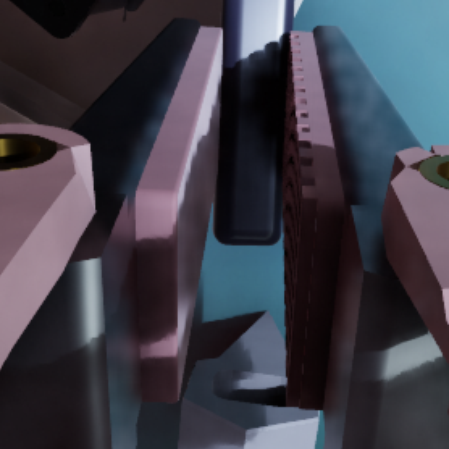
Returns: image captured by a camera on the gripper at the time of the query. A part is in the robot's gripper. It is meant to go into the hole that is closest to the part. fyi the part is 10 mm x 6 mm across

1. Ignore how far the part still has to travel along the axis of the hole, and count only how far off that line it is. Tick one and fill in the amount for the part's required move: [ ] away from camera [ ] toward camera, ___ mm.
Toward camera, 4 mm

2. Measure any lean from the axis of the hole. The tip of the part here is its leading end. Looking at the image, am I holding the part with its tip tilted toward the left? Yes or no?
No

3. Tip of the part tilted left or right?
Right

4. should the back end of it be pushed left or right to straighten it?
right

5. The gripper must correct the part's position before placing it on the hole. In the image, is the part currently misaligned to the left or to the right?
To the left

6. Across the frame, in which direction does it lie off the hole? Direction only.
left

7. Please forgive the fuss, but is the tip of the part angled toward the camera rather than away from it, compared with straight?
Yes
